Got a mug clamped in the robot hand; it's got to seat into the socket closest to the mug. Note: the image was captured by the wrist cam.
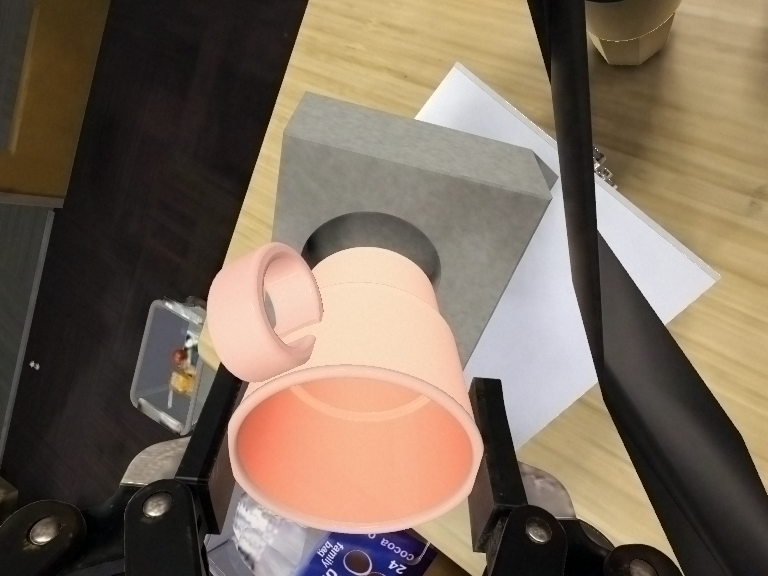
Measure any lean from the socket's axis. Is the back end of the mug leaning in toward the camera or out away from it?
toward

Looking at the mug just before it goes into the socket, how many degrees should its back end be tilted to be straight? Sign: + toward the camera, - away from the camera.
-4.6°

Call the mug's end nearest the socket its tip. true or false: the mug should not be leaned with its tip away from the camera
true

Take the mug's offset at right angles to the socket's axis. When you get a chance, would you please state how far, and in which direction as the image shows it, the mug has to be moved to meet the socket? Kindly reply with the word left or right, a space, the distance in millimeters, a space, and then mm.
left 0.7 mm

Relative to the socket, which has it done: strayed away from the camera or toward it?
away

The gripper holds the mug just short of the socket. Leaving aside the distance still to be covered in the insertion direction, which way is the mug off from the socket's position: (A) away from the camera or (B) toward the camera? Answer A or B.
A

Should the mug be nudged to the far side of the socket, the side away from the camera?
No
